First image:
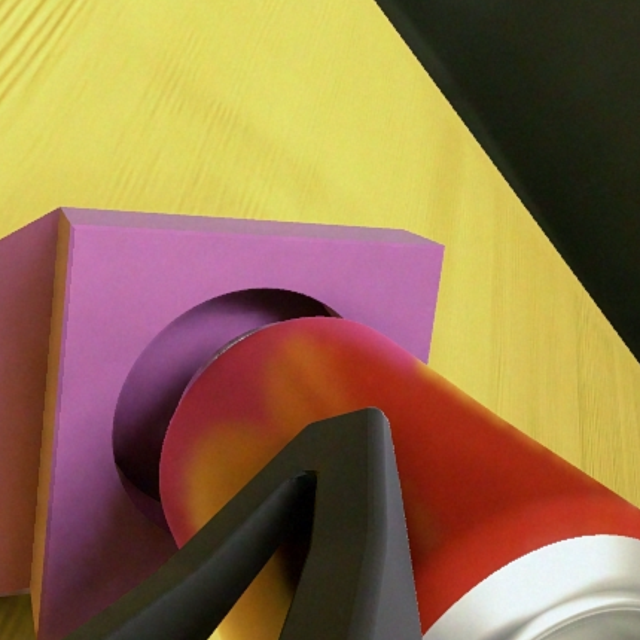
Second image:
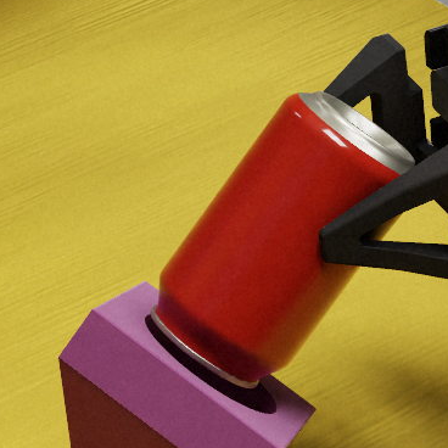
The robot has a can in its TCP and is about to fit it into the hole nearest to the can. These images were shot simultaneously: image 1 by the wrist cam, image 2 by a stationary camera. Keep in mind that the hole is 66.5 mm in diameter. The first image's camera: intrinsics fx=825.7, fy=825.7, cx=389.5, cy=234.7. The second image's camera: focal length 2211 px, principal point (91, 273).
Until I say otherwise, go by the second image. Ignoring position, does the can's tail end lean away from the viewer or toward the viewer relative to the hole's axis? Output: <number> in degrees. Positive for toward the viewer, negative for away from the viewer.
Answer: 0
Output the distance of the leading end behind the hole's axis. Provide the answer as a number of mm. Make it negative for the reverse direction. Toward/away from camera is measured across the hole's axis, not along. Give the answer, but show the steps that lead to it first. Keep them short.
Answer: The second image: leading end at (202, 349), hole at (211, 363)
The first image: leading end at (280, 424), hole at (253, 418)
Let g be the gap along the axis, d the offset away from the second image's camera, and s the offset to the right in the second image
s ≈ -6.3 mm
In the second image it looks 2.5 mm out along the axis: 0.97 g + 0.23 d = 2.5
In the first image it looks 4.3 mm across the axis (right is positive): -0.6 d - 0.8 s = 4.3
Solving: g = 2.3 mm, d = 1.2 mm
=> +1.2
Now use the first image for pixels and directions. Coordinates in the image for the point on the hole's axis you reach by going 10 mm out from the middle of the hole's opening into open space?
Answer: (265, 435)
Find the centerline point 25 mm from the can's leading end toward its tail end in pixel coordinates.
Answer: (317, 468)
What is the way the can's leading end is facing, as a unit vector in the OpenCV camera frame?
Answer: [-0.44, -0.19, 0.88]
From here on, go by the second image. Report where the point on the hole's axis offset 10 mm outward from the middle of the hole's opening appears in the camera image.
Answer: (225, 344)
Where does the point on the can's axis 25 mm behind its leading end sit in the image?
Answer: (237, 301)
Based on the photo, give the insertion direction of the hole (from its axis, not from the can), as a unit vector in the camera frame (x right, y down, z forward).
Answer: [-0.56, 0.80, 0.23]
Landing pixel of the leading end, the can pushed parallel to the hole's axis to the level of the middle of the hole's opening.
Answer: (199, 353)
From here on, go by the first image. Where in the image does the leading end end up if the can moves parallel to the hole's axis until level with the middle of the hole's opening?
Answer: (277, 420)
